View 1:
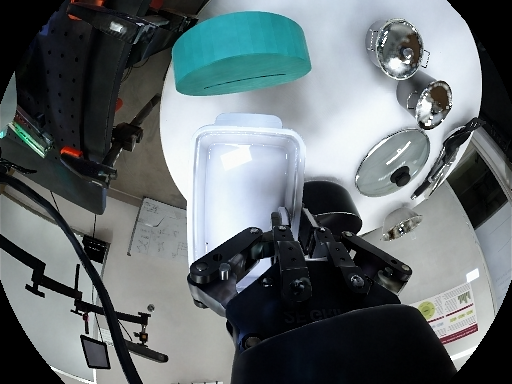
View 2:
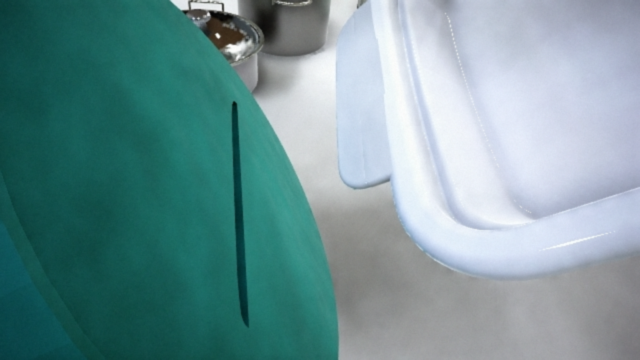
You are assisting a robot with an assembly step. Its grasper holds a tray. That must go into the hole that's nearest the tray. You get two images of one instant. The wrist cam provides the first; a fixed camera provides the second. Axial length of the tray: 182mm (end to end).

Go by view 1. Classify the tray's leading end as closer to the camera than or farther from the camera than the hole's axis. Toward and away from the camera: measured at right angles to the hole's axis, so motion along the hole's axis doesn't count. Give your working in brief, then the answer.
View 1: leading end at (249, 113), hole at (243, 79)
View 2: leading end at (336, 100), hole at (237, 183)
Let g be the gap along the axis, d the offset away from view 1's camera, and s the offset to the right in view 1
s ≈ -0.5 mm
In view 1 it looks 29.8 mm out along the axis: 0.97 g + 0.26 d = 29.8
In view 2 it looks -7.0 mm across the axis (down is positive): 0.79 d - 0.61 s = -7.0
Solving: g = 33.2 mm, d = -9.2 mm
Final answer: Closer
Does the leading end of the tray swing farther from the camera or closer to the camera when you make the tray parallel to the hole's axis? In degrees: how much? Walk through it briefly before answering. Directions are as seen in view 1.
If it were straight, the tray would be seen about 86° from end-on
It's seen about 72° from end-on
Its rear end leans 86 - 72 = 14° closer to the camera, so its leading end points farther from the camera
Final answer: 14° closer
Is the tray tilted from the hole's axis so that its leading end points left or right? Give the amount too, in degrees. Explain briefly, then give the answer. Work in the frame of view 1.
Leading end at (249, 113)
50 mm back along its center line: (244, 170)
If it were straight, that would be at (257, 168)
The difference has a component of 12.7 px left
At about 1.15 px/mm, that's 12.7 / 1.15 = 11.0 mm
Its rear end leans asin(11.0 / 50) = 13° that way, so its leading end points right
Final answer: 13° right
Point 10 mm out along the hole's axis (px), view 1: (245, 89)
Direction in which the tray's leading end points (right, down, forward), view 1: [0.07, -0.99, -0.10]
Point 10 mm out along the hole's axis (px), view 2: (270, 167)
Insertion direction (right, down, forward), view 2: [-0.89, 0.42, 0.21]
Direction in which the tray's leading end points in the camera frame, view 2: [-0.76, 0.39, 0.51]
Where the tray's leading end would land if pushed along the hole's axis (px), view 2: (215, 162)
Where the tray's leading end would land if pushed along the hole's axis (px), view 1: (243, 77)
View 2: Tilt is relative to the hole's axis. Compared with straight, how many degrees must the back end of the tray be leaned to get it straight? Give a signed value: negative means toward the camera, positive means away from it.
+19°
